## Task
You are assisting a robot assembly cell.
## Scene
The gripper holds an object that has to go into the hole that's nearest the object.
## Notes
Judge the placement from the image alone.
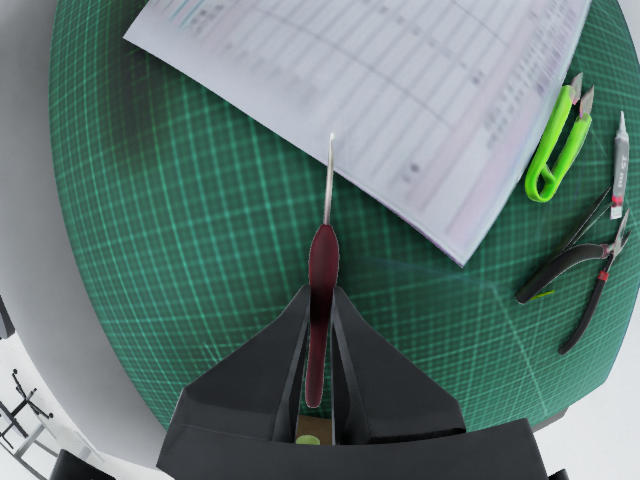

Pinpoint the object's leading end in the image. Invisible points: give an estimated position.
[312, 405]
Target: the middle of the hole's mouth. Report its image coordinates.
[307, 442]
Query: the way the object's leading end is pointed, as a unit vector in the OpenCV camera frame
[-0.06, 0.96, 0.26]
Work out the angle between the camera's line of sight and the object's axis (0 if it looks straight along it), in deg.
40
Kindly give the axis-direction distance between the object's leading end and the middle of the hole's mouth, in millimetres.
29.3
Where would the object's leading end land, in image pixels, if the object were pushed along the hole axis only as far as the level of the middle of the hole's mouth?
[311, 434]
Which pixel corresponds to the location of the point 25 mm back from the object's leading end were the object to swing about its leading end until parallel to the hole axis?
[314, 374]
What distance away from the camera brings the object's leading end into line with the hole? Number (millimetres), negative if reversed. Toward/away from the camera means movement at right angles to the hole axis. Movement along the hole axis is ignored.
-6.8
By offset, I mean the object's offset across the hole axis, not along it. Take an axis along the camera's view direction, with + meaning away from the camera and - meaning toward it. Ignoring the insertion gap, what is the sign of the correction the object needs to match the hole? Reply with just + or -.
-
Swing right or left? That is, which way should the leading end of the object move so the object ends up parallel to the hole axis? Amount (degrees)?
1° right
